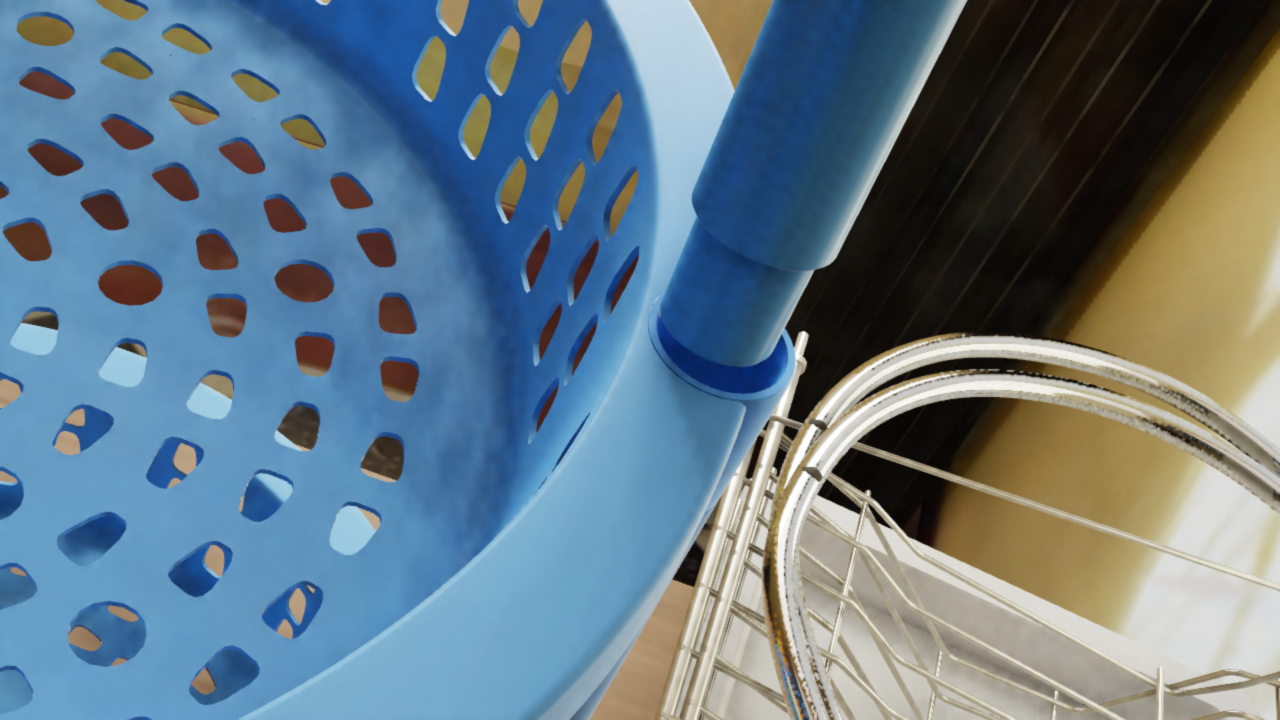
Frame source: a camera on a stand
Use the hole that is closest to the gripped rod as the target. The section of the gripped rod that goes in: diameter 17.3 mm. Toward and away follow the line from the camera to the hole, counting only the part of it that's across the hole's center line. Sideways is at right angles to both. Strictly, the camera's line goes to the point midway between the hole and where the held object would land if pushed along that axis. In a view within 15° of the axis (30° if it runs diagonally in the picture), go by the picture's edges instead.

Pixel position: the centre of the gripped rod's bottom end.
x=715, y=328

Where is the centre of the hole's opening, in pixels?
x=722, y=339

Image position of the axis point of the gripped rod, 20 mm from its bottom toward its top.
x=769, y=213

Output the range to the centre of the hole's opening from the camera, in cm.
21.0 cm

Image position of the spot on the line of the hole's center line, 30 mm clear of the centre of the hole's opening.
x=802, y=185

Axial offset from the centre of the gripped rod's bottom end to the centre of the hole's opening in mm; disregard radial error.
2.0 mm

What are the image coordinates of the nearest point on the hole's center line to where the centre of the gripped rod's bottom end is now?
x=727, y=330

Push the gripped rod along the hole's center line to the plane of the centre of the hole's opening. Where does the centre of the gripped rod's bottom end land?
x=711, y=337

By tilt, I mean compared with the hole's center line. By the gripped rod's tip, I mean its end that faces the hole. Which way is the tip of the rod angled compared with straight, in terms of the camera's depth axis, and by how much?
Toward the camera, 10°

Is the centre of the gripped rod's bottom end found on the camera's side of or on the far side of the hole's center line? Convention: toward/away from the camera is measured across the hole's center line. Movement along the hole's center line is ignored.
Camera's side
